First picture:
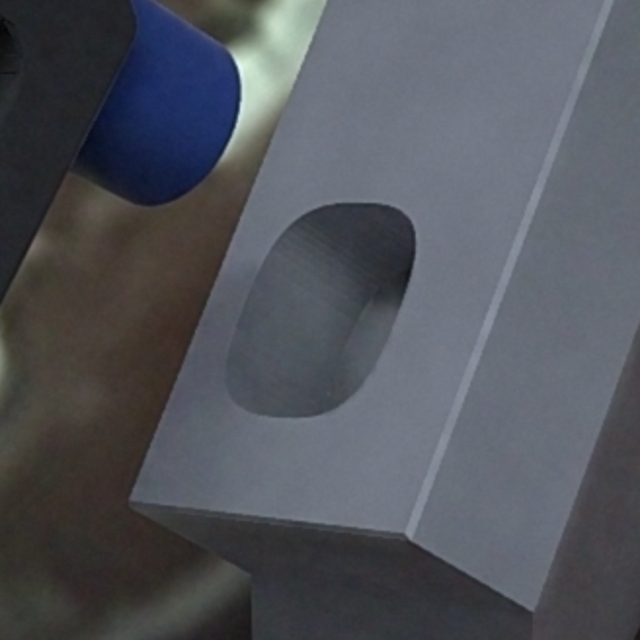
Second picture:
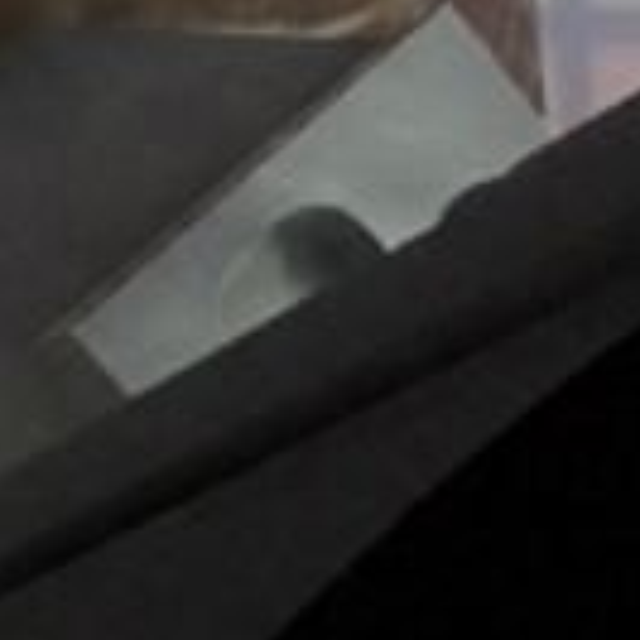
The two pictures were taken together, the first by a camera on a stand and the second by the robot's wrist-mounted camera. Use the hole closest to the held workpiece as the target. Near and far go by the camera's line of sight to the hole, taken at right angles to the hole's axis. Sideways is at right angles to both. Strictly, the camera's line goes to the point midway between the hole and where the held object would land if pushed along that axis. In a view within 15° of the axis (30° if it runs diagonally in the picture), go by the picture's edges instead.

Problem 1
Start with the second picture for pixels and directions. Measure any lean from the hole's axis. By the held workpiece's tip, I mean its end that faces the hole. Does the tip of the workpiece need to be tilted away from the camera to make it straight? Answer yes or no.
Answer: no
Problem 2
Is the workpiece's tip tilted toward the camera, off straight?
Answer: No.
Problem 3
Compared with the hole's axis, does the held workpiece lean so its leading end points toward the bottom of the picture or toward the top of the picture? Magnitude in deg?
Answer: Up, 7°
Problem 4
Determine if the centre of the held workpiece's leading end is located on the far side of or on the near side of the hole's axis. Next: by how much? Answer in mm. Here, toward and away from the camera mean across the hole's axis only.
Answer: Far side, 7.2 mm
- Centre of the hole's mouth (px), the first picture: [319, 309]
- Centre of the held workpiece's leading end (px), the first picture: [174, 122]
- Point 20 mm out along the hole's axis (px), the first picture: [163, 211]
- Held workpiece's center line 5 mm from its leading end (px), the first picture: [135, 100]
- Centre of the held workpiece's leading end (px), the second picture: [500, 263]
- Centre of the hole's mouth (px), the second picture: [322, 314]
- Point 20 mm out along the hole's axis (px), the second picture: [410, 286]
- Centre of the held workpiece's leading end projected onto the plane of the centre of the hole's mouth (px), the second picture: [381, 300]
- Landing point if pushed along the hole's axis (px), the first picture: [369, 248]
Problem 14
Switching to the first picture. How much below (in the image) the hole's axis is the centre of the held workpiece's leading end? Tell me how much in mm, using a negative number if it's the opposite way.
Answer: -7.0
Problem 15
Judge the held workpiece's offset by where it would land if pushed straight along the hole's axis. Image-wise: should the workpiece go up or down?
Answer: Down
